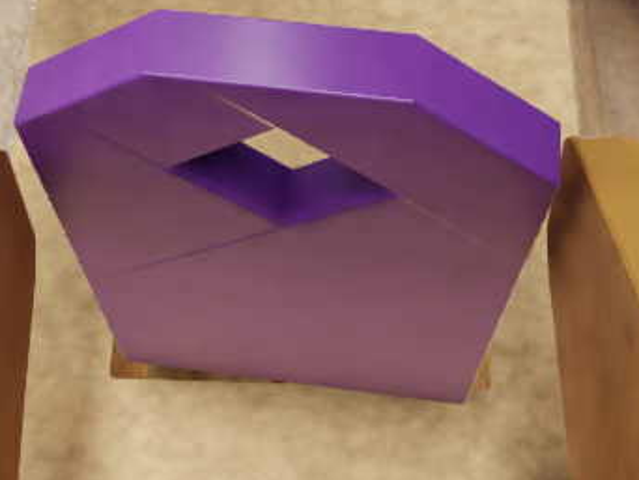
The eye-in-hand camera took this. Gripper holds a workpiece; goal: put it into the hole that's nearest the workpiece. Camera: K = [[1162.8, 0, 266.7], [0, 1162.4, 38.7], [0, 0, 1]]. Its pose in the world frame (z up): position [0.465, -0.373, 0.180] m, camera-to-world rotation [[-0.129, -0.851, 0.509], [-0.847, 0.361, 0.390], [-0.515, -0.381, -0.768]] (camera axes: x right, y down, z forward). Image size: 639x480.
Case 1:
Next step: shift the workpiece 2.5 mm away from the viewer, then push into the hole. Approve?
Not yet. Roll the workpiece 5° anticlockwise, as seen from its rear end. Then make that move, and push it straight in.

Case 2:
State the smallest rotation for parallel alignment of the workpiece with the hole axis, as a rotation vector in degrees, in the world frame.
[-1, -1, 0]

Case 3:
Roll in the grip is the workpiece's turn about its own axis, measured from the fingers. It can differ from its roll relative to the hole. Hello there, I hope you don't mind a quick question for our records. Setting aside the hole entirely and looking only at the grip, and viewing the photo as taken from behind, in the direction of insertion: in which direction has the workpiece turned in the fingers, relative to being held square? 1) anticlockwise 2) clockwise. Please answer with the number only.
2

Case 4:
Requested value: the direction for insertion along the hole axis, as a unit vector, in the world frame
[0.00, 0.48, -0.88]

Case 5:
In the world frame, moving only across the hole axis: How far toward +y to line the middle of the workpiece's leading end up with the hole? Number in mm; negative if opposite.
-0.7

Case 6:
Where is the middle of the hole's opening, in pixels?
(299, 339)

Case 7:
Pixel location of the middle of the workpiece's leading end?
(294, 359)

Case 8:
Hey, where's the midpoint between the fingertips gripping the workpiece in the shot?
(293, 175)

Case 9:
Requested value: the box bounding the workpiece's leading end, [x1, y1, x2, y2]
[123, 315, 467, 406]

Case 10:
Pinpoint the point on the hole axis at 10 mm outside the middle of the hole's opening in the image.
(297, 311)

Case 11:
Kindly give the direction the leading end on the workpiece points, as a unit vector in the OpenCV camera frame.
[0.03, 0.52, 0.85]

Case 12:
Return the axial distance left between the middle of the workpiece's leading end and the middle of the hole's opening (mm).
1.4 mm

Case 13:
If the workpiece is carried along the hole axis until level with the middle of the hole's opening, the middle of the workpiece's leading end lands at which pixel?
(294, 363)

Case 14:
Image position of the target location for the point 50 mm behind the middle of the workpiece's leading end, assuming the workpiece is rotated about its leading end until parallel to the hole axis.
(279, 162)

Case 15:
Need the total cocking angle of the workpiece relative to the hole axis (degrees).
1°
